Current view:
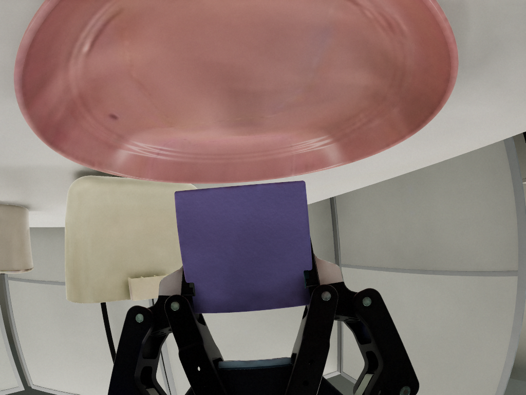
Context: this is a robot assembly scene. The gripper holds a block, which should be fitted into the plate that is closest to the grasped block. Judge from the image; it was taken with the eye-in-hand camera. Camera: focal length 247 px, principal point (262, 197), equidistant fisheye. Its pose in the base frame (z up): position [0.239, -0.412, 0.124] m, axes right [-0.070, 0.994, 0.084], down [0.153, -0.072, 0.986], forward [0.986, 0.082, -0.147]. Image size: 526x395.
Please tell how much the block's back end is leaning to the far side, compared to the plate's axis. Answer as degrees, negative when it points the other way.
9
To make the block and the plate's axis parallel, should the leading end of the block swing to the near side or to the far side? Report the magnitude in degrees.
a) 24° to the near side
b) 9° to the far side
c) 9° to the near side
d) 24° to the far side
b
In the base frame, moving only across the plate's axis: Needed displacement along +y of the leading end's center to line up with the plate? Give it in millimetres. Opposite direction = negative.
0
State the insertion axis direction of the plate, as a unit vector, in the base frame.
[0.00, 0.00, -1.00]
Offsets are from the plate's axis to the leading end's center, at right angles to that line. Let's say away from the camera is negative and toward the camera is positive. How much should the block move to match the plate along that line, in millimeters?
+24 mm
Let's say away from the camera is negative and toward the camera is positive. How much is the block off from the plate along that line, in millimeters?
-24 mm
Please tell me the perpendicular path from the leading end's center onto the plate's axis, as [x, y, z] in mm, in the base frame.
[-23.7, 0.2, 0.0]
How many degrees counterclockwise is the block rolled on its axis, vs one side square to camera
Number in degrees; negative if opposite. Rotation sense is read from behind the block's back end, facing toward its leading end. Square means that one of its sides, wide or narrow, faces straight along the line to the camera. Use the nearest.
3
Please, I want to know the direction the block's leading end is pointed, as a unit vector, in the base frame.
[-0.16, -0.01, -0.99]
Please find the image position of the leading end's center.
(242, 187)
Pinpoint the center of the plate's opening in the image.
(239, 138)
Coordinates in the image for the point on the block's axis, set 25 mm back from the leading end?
(245, 231)
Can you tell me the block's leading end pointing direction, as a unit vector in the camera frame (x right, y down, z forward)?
[-0.08, -1.00, -0.01]
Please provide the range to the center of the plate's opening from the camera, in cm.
12.2 cm
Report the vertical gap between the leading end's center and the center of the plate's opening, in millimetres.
20
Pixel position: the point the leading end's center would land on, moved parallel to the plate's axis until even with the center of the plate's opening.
(239, 154)
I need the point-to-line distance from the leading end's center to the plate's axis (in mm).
24
